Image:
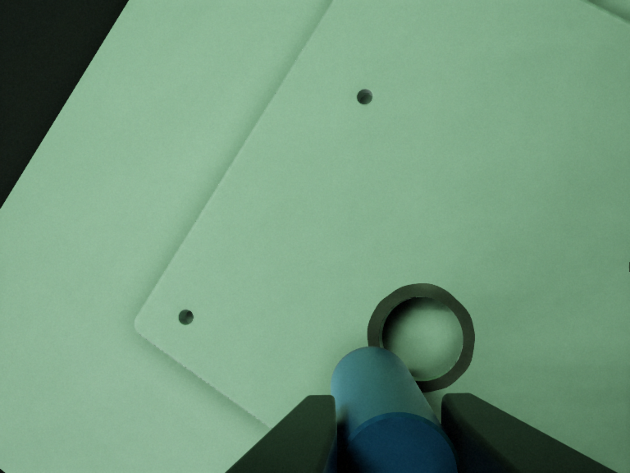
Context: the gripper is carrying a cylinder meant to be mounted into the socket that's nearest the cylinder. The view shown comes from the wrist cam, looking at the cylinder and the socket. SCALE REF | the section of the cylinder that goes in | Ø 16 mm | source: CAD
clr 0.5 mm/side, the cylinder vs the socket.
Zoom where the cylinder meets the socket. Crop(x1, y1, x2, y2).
crop(180, 193, 460, 473)
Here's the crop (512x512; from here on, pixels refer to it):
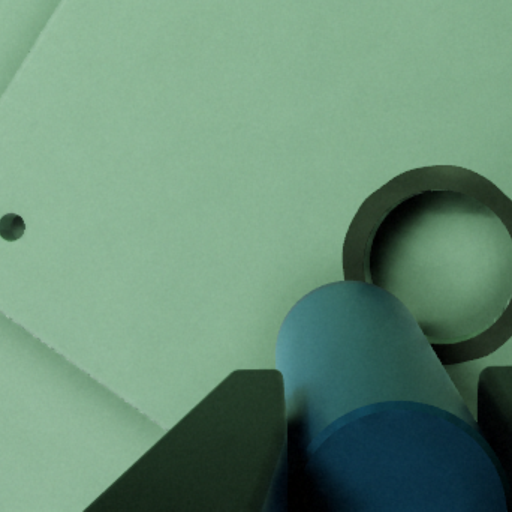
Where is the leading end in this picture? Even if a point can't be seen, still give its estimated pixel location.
[349, 353]
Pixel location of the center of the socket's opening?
[439, 266]
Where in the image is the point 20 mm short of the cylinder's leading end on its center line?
[364, 402]
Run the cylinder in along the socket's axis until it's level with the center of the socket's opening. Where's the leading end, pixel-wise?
[354, 348]
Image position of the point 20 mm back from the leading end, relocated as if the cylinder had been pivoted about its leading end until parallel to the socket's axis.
[324, 376]
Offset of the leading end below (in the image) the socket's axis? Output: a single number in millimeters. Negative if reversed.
+9.1
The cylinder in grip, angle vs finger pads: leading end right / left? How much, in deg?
0.1° right
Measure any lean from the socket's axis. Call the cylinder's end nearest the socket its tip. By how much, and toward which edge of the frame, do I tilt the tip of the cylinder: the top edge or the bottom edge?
6.6° toward the bottom edge
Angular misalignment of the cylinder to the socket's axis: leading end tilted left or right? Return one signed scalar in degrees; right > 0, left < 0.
-10.5
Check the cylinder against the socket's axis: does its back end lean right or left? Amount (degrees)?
10.5° right
